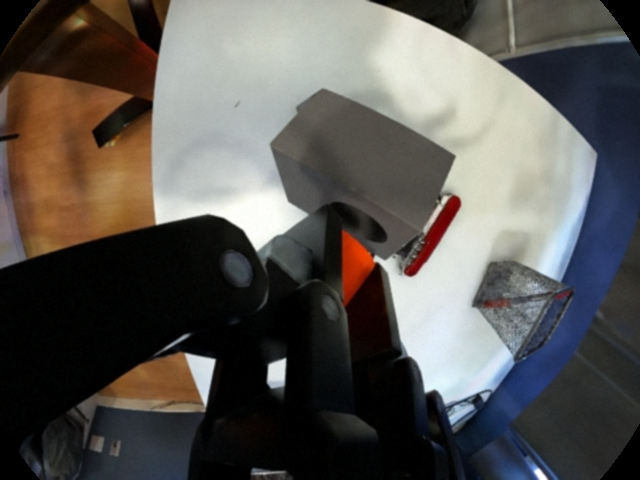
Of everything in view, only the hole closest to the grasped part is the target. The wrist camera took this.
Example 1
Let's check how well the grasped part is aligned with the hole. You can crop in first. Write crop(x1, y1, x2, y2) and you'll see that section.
crop(290, 130, 440, 280)
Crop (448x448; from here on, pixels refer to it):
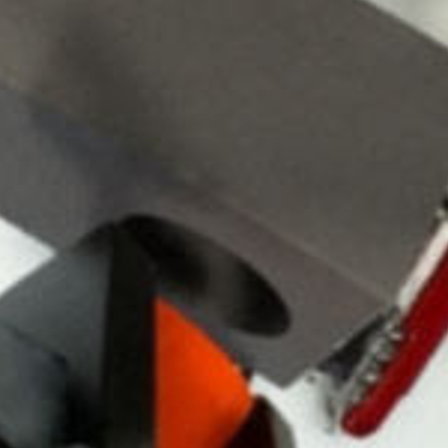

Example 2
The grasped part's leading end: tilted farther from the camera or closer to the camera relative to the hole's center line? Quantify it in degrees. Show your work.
If it were straight, the grasped part would be seen about 76° from end-on
It's seen about 74° from end-on
Its tail end leans 76 - 74 = 2° closer to the camera, so its leading end points farther from the camera
So: Farther, 2 deg

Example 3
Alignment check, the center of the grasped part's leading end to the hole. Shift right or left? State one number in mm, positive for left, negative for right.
0.0

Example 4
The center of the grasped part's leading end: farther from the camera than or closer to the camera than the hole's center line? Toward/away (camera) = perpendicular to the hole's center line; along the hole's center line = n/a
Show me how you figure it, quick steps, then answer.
Leading end at (161, 343), hole at (202, 279)
Gap along the axis ≈ 13.5 mm
Pushed straight in, it lands at (216, 257)
Its miss has a component of 25.8 px closer to the camera
Scale that way ≈ 2.67 px/mm
Offset = 25.8 / 2.67 = 9.7 mm
So: Closer

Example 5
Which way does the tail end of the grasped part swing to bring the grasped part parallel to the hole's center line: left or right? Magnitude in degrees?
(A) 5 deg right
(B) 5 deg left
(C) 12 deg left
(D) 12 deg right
A

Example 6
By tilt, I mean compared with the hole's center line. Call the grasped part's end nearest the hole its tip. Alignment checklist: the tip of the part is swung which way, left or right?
right

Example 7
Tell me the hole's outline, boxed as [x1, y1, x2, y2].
[117, 214, 291, 337]

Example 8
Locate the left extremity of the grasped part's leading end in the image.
(74, 277)

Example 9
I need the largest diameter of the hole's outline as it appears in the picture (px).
200 px

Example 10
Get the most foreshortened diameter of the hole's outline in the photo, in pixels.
70 px

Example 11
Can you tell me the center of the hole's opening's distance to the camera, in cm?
10.6 cm
